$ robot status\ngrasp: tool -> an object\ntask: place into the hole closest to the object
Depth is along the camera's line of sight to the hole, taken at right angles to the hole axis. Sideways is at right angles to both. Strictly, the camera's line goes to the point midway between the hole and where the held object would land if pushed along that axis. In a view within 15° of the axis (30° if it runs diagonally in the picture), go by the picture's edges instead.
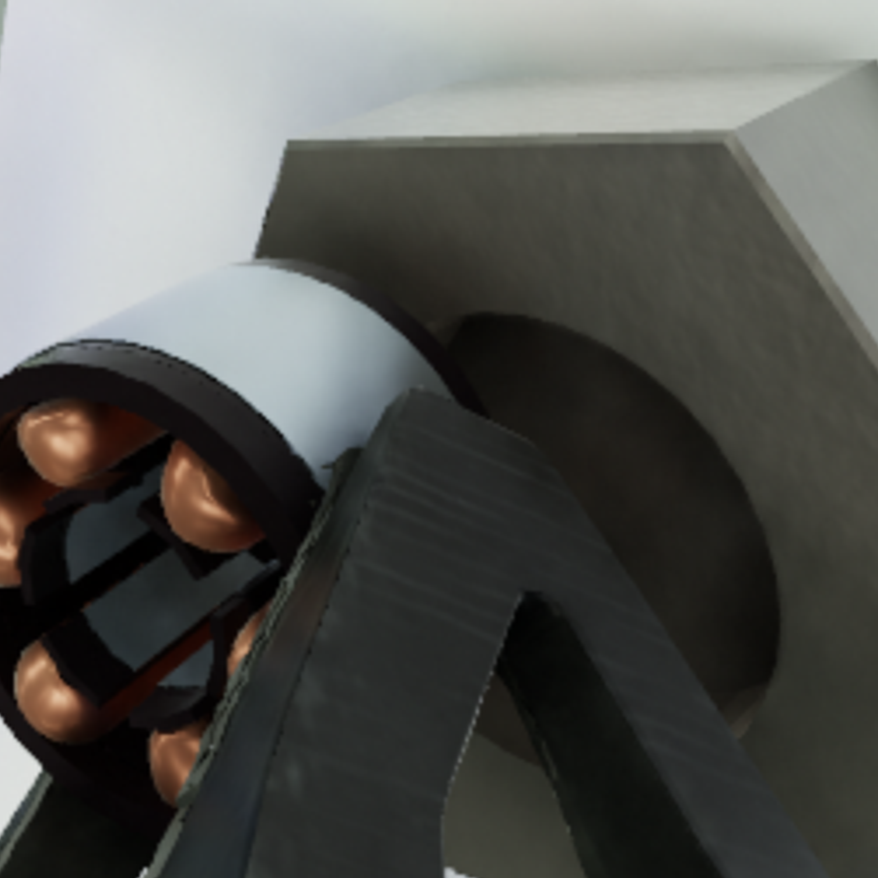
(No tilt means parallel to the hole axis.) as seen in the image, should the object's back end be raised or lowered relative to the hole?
it should be raised.
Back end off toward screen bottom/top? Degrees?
Toward screen bottom, 4°
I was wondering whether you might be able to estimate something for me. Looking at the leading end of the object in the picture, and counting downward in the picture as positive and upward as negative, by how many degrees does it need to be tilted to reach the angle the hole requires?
+4°
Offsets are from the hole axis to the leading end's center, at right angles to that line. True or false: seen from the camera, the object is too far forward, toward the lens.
False
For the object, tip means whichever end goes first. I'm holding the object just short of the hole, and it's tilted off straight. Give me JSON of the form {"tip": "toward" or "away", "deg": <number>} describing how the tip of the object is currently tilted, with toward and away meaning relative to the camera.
{"tip": "away", "deg": 5}
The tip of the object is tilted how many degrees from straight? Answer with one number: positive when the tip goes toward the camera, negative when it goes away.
-5°
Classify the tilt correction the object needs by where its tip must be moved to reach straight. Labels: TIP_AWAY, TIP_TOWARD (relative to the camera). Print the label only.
TIP_TOWARD
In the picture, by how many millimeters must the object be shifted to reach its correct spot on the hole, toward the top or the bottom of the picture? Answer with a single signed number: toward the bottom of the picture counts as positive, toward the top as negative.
+14 mm
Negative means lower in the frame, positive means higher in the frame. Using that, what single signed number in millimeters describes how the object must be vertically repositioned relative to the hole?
-14 mm
